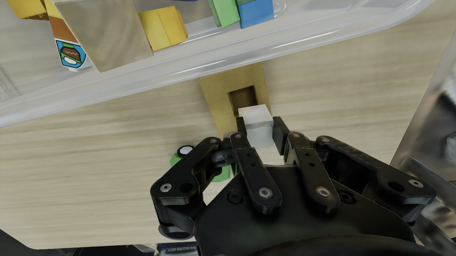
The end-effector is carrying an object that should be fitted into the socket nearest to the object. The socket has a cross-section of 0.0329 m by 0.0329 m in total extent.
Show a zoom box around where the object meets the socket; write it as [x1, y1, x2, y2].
[200, 80, 300, 180]
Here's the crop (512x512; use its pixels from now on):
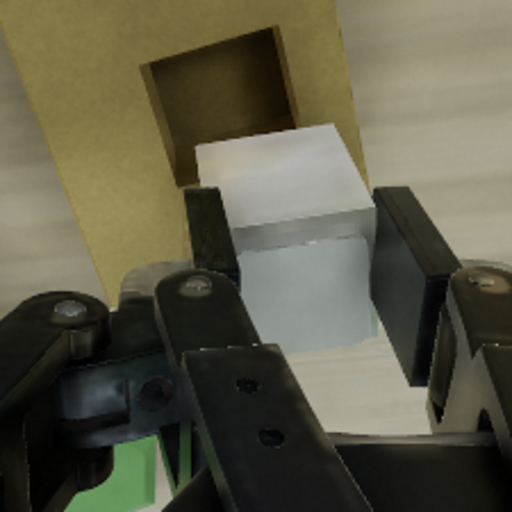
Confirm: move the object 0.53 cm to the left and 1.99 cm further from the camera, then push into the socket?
Not yet. That move goes the wrong way. Tilt the object's back end 2° nearer to the camera, pivoting on its leading end. Twist it 7° anticlockwise, as seen from its back end. Move the object 0.53 cm to the left and 1.99 cm nearer to the camera. Then push it straight in.
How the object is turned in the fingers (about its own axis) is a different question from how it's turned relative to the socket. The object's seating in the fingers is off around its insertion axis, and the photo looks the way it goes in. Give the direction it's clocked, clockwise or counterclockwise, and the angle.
counterclockwise, 8°
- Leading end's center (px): (269, 194)
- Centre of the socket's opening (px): (225, 110)
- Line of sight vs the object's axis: 30°
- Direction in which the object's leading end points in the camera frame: [-0.02, -0.53, 0.84]
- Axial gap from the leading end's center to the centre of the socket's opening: 0.88 cm
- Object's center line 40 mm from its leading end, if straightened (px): (295, 286)
